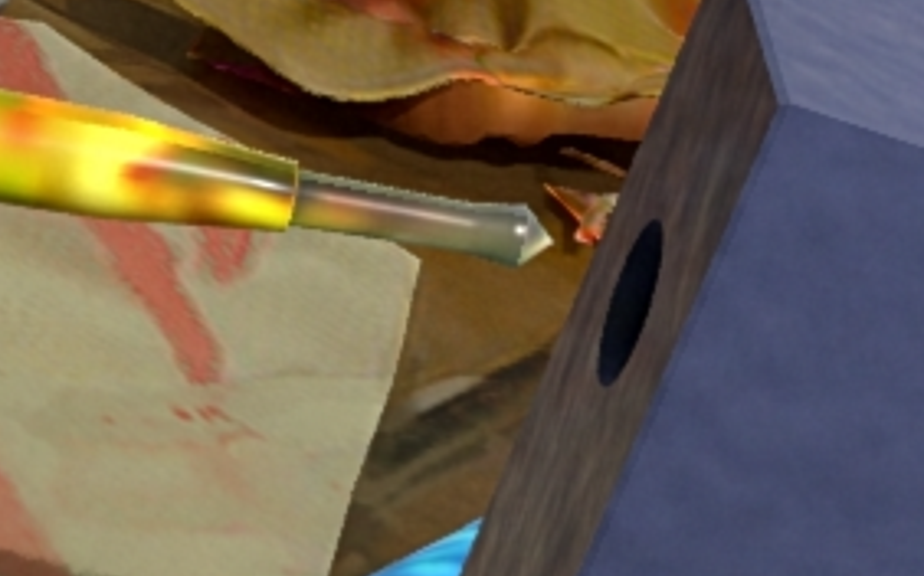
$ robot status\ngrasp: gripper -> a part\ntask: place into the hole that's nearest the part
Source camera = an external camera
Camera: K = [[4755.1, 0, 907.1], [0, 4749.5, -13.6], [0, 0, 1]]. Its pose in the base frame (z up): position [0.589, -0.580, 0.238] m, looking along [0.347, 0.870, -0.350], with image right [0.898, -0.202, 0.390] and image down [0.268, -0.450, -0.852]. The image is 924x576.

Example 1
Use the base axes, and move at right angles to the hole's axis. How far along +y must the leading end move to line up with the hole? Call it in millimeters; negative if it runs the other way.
0.3
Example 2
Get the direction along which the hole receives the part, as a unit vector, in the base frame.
[0.99, -0.10, 0.00]
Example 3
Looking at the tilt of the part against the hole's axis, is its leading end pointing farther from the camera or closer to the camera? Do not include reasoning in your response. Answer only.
Closer
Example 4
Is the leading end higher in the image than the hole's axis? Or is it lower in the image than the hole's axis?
Higher
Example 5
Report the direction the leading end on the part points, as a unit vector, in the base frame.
[0.98, -0.12, 0.16]
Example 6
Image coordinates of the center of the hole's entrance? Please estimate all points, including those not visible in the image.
[630, 303]
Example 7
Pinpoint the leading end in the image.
[553, 242]
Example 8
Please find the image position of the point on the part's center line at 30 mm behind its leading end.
[124, 168]
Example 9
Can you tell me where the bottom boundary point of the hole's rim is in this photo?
[602, 388]
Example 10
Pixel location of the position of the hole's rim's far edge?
[611, 296]
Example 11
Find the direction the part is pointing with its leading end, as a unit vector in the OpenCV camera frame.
[0.97, 0.18, 0.18]
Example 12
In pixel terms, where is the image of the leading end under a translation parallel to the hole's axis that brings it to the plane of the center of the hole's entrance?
[645, 272]
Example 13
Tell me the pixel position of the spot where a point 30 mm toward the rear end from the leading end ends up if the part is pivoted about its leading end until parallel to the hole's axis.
[142, 111]
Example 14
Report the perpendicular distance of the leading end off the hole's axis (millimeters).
2.8 mm
